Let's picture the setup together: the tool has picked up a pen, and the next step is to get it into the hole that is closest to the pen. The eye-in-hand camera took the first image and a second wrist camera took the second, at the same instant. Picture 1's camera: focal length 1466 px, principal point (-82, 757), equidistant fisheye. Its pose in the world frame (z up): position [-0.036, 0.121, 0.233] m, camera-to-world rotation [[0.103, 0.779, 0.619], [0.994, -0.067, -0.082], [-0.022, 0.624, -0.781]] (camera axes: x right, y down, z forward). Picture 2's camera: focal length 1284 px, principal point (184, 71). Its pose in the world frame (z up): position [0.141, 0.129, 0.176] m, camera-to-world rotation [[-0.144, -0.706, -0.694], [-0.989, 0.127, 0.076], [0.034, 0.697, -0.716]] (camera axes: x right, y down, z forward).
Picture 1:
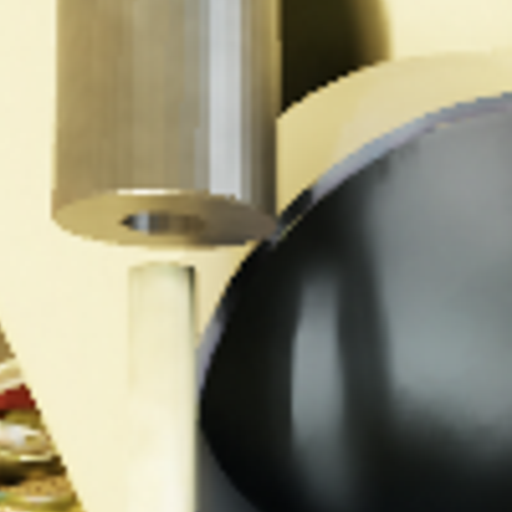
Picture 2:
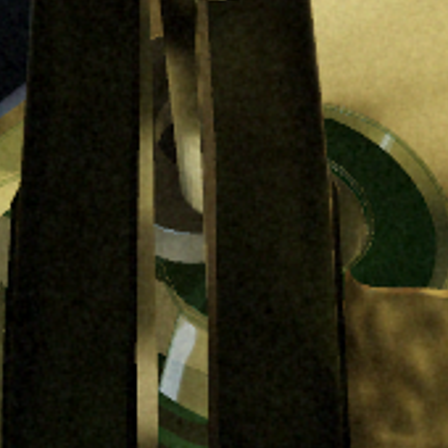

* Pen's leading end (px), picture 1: (161, 267)
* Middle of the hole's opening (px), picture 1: (164, 223)
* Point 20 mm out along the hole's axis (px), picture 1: (160, 385)
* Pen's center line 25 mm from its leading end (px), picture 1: (160, 484)
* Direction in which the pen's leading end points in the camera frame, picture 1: [0.01, -0.99, -0.15]
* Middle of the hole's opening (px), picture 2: (196, 129)
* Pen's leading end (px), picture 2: (213, 184)
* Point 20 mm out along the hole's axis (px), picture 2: (200, 95)
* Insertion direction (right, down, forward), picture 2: [-0.01, 0.24, 0.97]
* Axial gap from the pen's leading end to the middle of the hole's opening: 7 mm
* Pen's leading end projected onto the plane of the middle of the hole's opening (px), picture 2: (211, 193)
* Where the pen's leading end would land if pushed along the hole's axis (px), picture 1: (163, 205)
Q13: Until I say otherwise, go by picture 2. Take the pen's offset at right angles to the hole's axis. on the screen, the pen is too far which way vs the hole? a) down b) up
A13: a
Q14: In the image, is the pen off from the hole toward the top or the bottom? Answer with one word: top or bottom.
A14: bottom
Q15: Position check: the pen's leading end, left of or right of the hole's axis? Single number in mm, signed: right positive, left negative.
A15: 2
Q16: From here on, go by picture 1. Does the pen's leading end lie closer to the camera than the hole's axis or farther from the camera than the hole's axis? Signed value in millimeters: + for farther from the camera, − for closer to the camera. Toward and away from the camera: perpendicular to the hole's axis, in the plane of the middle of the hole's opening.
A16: -8
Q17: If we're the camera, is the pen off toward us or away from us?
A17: toward us
